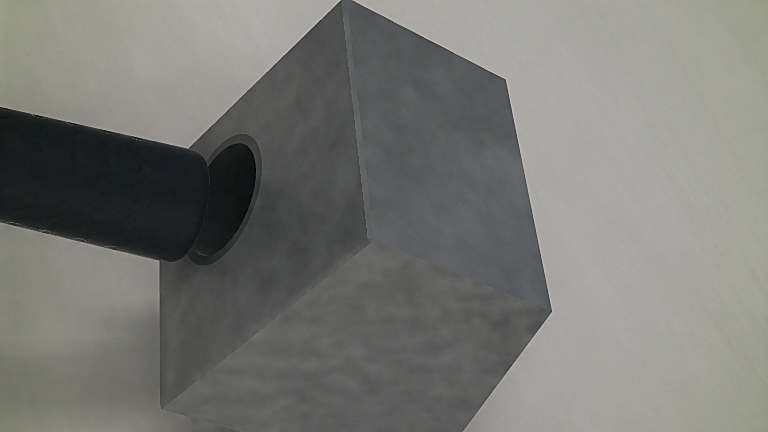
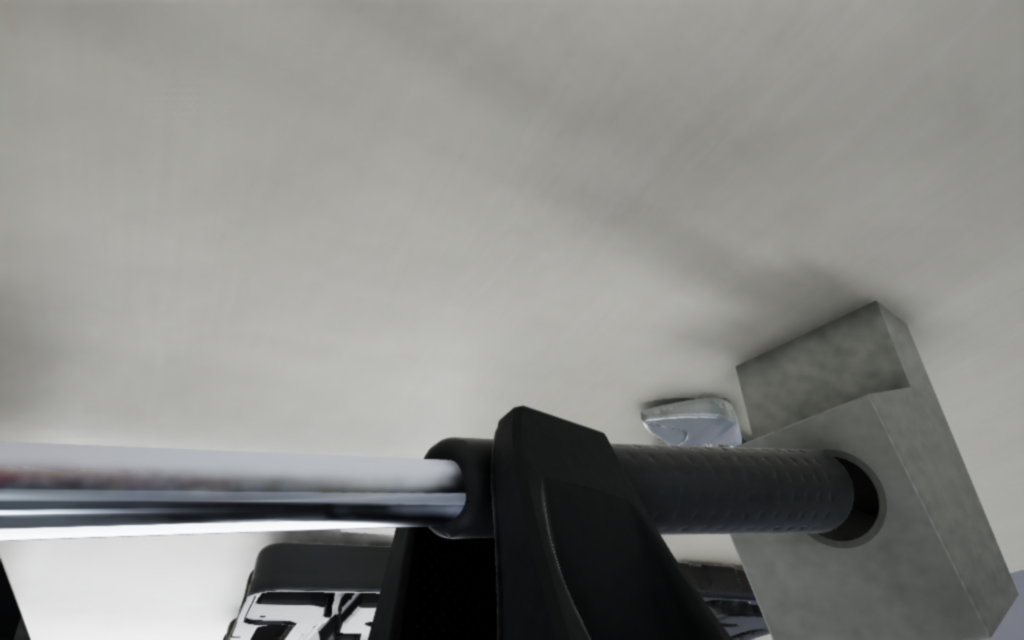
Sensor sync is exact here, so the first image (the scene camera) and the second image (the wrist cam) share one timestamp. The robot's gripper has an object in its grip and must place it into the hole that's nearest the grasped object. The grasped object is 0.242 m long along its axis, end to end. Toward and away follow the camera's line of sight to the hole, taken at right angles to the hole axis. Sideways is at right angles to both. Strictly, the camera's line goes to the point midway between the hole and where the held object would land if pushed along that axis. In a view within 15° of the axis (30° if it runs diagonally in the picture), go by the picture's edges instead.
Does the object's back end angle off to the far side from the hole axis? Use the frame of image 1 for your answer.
Yes

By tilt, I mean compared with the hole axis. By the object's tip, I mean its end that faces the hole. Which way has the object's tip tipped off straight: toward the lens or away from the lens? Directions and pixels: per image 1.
Toward the lens, by 6°.
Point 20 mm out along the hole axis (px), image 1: (132, 164)
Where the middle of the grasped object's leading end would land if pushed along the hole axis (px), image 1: (211, 216)
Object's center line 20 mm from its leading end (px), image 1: (91, 185)
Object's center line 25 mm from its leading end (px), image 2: (770, 490)
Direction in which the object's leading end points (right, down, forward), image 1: [0.86, 0.21, 0.46]
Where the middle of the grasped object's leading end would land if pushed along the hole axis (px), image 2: (821, 488)
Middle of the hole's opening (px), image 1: (221, 199)
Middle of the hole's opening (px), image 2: (834, 498)

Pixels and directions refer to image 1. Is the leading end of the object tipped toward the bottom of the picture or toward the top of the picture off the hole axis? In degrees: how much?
7° up

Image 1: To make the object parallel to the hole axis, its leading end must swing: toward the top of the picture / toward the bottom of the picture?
Down

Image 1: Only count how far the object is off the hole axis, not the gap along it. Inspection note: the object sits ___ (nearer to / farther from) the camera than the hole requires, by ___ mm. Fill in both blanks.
Farther from, 1.3 mm

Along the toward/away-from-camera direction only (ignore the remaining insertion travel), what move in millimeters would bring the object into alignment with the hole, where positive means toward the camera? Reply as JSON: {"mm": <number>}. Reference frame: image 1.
{"mm": 1.3}
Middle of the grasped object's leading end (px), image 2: (815, 490)
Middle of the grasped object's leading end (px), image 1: (189, 208)
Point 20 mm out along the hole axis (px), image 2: (807, 510)
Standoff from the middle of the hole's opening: 0.50 cm
